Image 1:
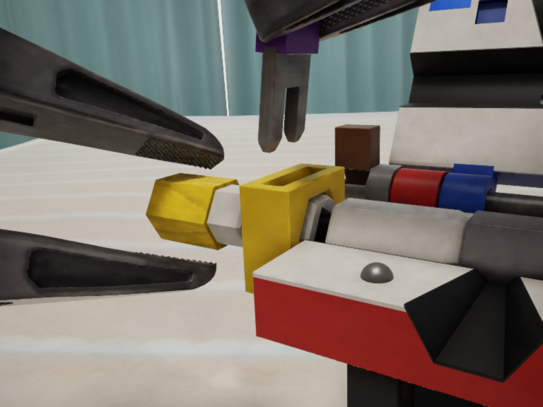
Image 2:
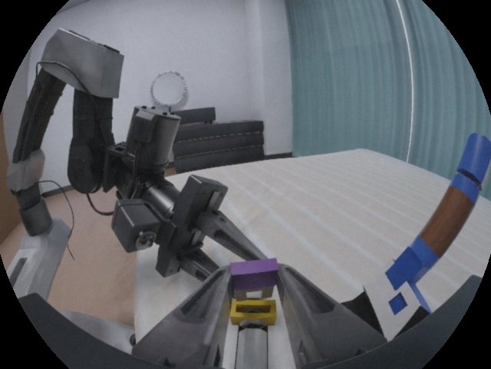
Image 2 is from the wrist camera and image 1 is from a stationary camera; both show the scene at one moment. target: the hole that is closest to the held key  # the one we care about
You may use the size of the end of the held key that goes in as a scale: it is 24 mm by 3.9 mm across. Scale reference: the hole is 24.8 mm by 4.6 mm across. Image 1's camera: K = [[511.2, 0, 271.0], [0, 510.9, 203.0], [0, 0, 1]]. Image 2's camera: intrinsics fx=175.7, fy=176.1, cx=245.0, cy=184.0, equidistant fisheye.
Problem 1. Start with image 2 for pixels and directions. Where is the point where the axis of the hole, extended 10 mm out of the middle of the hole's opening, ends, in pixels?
(253, 302)
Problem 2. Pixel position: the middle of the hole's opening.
(253, 308)
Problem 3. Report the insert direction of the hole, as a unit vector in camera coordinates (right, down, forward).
[0.03, 0.92, 0.39]
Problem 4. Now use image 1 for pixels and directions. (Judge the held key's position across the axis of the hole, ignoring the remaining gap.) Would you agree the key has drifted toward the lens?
No
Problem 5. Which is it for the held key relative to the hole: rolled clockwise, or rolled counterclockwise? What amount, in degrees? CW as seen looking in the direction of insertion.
counterclockwise, 9°
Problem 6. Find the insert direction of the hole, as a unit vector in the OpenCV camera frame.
[0.04, 0.96, 0.26]
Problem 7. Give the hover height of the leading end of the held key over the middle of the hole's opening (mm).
7.9 mm
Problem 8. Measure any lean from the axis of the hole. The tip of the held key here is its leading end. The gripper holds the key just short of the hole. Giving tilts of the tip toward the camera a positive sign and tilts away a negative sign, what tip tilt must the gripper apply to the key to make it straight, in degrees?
+3°
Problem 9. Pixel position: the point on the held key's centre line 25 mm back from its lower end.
(288, 51)
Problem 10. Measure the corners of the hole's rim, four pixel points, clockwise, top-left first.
(261, 184), (307, 166), (327, 167), (282, 186)
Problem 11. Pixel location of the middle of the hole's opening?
(296, 175)
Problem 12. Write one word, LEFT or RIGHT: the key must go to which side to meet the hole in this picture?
RIGHT
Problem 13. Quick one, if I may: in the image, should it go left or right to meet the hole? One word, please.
right
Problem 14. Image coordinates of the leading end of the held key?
(281, 146)
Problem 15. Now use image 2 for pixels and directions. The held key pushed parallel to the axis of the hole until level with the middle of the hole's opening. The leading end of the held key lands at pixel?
(253, 303)
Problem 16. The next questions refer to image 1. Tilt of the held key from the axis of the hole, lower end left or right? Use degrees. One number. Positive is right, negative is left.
-6
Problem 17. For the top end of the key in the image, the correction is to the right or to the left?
left
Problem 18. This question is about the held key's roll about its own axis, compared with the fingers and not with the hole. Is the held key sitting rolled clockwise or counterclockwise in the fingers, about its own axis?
counterclockwise
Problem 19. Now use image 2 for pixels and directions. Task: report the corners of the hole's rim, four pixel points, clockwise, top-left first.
(236, 304), (271, 305), (271, 312), (235, 312)
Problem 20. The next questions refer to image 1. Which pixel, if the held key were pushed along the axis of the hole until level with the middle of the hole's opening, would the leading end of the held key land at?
(283, 174)
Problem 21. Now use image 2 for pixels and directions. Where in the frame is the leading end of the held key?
(253, 298)
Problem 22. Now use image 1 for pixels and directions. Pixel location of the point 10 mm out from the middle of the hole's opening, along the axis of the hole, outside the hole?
(295, 139)
